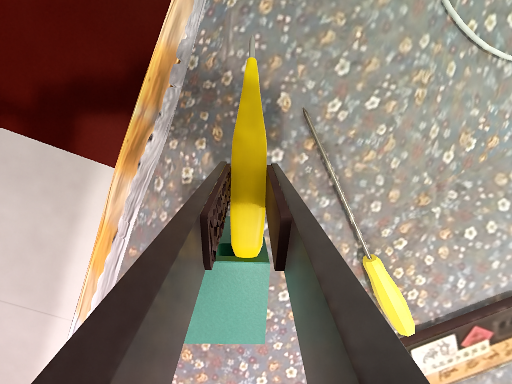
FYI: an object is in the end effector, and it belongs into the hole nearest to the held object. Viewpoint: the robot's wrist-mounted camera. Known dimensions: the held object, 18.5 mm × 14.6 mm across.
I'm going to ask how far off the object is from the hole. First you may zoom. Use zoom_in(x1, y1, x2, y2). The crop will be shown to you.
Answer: zoom_in(150, 120, 340, 310)
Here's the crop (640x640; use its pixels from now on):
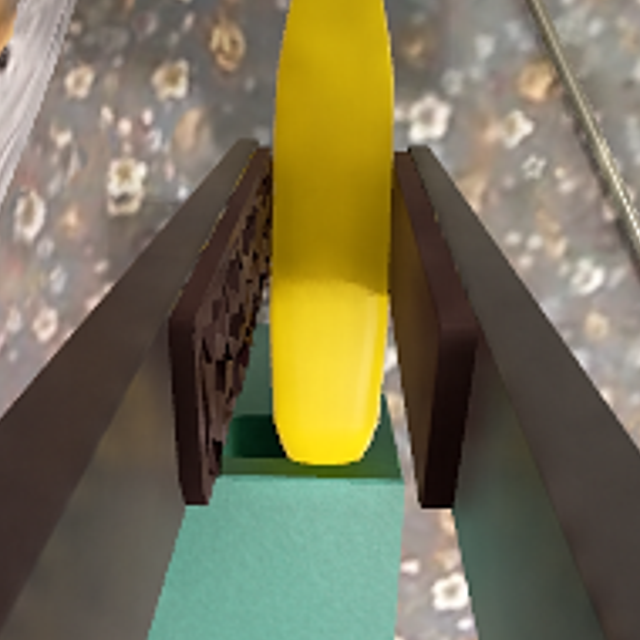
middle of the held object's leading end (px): (325, 449)
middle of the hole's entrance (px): (282, 435)
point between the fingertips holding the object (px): (332, 204)
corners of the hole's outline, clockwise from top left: (233, 414), (338, 417), (339, 460), (216, 456)
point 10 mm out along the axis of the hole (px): (284, 383)
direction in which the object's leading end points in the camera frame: [-0.03, 0.99, 0.12]
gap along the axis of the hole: 2.2 mm
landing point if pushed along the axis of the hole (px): (324, 461)
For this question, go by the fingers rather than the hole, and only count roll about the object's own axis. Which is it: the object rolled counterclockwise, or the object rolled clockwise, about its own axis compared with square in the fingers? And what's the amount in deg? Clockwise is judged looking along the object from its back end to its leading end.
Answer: 2 degrees counterclockwise
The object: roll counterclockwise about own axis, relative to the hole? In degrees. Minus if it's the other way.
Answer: 1
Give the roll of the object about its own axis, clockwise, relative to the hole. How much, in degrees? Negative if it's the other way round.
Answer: -1
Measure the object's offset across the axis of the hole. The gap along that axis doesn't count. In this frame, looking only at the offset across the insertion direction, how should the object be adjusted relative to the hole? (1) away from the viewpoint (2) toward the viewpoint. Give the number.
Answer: 1
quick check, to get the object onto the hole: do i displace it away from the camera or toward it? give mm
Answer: away from the camera, 9.0 mm
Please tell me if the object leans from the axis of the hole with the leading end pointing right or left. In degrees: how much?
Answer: 1 degree right
